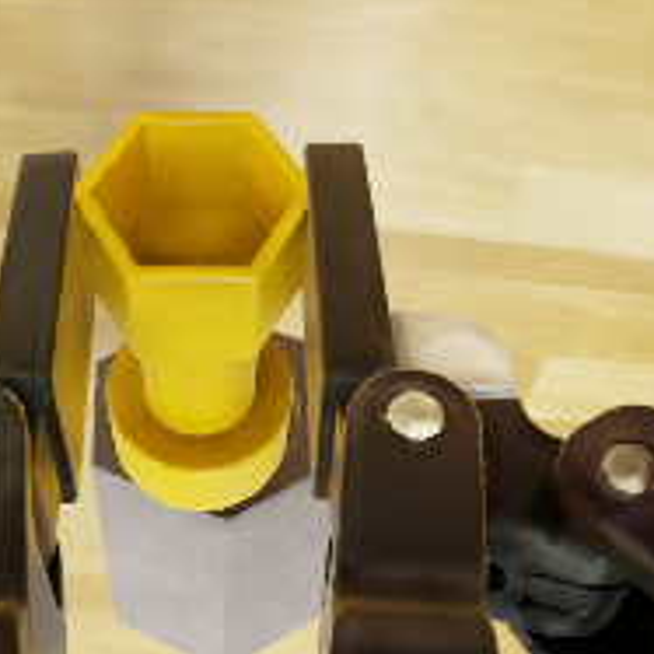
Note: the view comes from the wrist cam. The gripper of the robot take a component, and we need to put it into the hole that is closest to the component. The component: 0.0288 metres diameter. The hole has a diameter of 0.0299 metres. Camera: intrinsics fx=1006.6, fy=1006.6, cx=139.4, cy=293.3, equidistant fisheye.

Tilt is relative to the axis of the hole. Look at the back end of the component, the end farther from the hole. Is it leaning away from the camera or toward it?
Toward it
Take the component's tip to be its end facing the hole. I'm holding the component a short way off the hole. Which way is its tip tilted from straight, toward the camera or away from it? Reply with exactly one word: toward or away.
away
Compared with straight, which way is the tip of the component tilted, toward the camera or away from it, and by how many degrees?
Away from the camera, 15.5°
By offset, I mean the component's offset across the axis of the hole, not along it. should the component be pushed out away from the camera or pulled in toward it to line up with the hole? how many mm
pushed out away from the camera, 12.5 mm
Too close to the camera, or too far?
Too close.
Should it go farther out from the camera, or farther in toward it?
Farther out from the camera, 12.5 mm.
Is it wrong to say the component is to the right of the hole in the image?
Yes
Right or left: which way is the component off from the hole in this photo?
It's off to the left.
